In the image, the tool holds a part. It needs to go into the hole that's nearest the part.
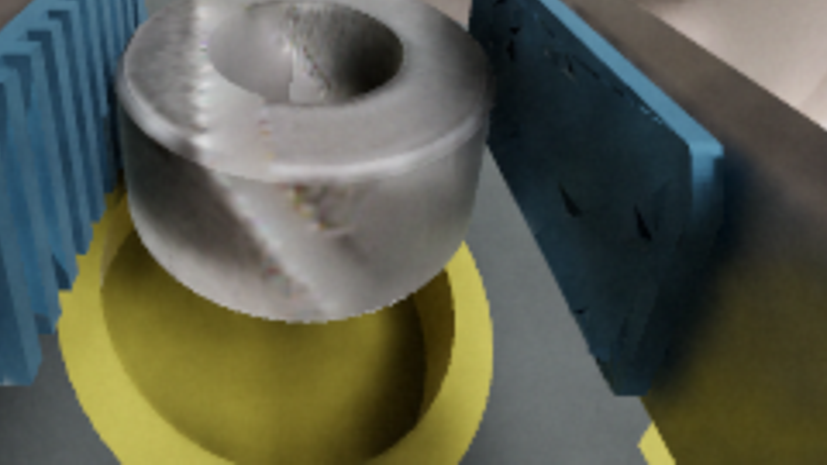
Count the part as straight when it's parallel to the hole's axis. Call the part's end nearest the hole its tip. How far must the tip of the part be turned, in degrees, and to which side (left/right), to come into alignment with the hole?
12 degrees, left
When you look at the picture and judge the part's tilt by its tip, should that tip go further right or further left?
The tip should go further left.
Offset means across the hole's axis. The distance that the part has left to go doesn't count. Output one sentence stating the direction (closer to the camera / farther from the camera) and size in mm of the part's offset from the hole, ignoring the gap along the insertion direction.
The part is 6.7 mm farther from the camera.
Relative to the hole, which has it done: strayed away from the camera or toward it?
away
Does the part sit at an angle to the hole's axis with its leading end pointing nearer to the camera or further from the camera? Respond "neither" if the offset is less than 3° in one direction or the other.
neither
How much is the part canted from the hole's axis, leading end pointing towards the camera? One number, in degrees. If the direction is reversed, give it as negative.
2
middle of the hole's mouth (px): [283, 254]
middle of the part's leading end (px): [300, 165]
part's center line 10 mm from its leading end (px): [302, 100]
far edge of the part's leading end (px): [330, 76]
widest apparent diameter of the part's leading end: 344 px
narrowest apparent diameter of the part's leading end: 251 px
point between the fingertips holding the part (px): [302, 18]
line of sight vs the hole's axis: 38°
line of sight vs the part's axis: 49°
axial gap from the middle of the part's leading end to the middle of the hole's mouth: 0.0082 m
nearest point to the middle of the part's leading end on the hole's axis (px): [298, 208]
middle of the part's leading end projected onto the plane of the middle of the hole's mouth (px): [286, 209]
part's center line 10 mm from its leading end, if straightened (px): [318, 106]
